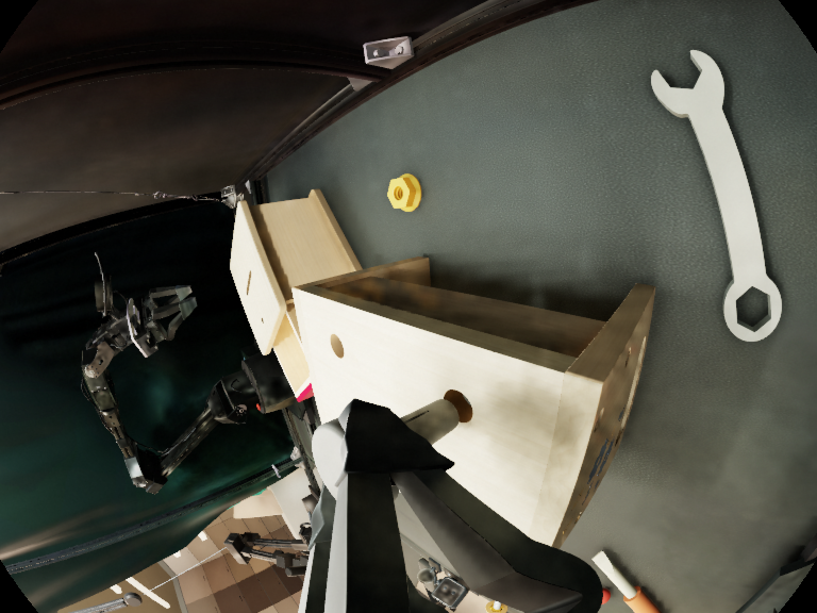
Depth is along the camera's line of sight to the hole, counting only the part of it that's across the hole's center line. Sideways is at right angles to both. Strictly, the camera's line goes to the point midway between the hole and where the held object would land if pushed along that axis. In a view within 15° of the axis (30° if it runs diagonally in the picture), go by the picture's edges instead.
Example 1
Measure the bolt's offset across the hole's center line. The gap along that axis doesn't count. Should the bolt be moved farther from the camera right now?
No

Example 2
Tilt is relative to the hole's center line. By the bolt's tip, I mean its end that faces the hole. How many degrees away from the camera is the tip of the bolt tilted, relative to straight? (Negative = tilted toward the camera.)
10°

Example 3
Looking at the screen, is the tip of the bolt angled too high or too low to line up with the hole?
Too low

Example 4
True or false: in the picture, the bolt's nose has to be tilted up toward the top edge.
True
